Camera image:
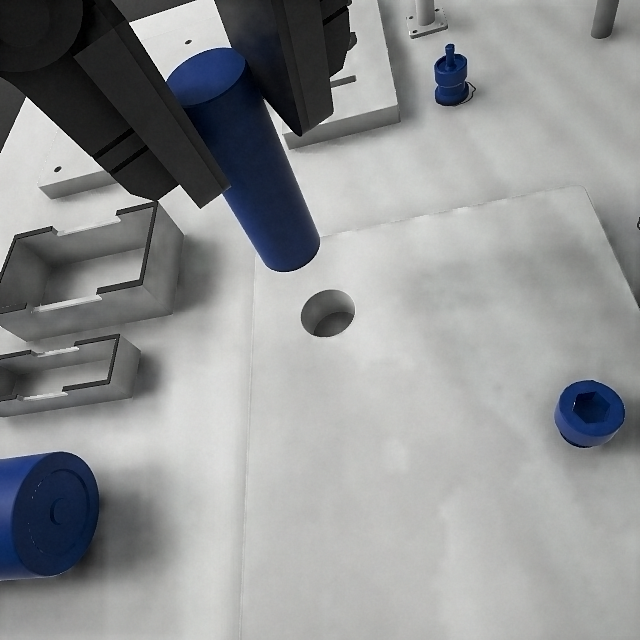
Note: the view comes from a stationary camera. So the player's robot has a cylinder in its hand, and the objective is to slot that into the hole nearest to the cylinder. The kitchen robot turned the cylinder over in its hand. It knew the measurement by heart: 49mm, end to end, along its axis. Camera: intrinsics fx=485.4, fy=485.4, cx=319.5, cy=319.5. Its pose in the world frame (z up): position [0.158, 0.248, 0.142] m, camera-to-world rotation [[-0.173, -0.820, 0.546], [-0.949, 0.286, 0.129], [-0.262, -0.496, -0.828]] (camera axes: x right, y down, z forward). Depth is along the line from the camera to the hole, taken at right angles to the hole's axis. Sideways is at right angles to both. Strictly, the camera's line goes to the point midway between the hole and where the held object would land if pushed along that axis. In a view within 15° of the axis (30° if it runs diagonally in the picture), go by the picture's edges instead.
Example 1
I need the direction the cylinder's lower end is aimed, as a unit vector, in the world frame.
[0.01, 0.00, -1.00]
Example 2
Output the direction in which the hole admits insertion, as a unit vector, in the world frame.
[0.00, 0.00, -1.00]
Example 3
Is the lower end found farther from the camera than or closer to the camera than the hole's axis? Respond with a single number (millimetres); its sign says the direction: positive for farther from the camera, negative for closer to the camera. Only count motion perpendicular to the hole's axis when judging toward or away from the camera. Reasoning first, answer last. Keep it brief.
Lower end at (290, 247), hole at (327, 312)
Gap along the axis ≈ 29.5 mm
Pushed straight in, it lands at (320, 306)
Its miss has a component of 8.2 px farther from the camera
Scale that way ≈ 2.67 px/mm
Offset = 8.2 / 2.67 = 3.1 mm
Final answer: +3.1
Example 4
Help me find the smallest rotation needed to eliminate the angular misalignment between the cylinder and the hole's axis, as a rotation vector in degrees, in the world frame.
[0, 1, 0]
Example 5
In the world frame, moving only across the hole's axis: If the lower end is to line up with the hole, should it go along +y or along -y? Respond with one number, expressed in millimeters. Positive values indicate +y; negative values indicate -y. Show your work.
Move right ≈ 1.1 mm, along [0.20, -0.98, 0.00]
Move farther from the camera ≈ -3.1 mm, along [0.98, 0.20, 0.00]
y: 1.1 × -0.98 + -3.1 × 0.2 = -1.7 mm
Final answer: -1.7
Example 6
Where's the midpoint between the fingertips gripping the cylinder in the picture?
(225, 101)
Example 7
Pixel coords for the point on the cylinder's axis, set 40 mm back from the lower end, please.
(225, 118)
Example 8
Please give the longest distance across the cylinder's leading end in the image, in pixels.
62 px
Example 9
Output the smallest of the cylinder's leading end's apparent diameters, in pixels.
46 px
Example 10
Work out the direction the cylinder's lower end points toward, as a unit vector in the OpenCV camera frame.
[0.26, 0.49, 0.83]
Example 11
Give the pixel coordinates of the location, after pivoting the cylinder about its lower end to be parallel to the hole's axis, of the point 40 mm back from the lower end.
(225, 117)
